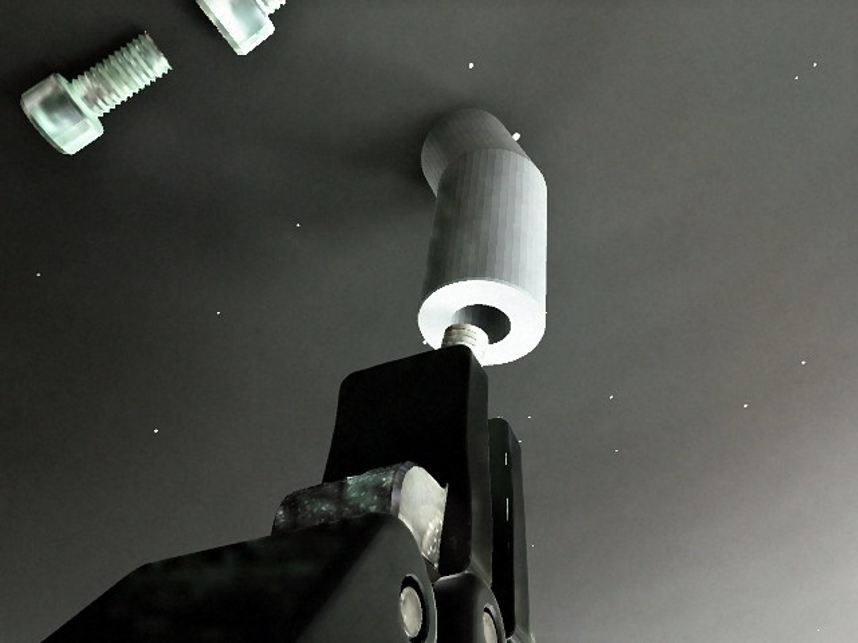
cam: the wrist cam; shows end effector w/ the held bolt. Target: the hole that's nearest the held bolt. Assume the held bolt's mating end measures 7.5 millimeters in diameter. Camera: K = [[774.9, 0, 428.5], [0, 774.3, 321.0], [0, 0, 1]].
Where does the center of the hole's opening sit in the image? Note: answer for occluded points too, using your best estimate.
(480, 325)

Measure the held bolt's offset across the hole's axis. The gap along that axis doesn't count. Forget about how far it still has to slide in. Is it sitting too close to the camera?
Yes

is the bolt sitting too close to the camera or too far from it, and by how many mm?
too close to the camera, 2.1 mm

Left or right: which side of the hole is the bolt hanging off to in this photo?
left

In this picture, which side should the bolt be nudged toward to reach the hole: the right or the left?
It should be nudged toward the right.

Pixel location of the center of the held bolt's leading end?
(466, 337)

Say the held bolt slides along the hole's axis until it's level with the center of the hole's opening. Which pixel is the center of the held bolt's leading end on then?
(468, 315)

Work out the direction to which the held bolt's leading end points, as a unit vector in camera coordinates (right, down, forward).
[0.23, -0.77, 0.60]

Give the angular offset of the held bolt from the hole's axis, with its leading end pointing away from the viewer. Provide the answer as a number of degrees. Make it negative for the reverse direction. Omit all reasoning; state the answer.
-4

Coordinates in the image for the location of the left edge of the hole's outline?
(450, 322)
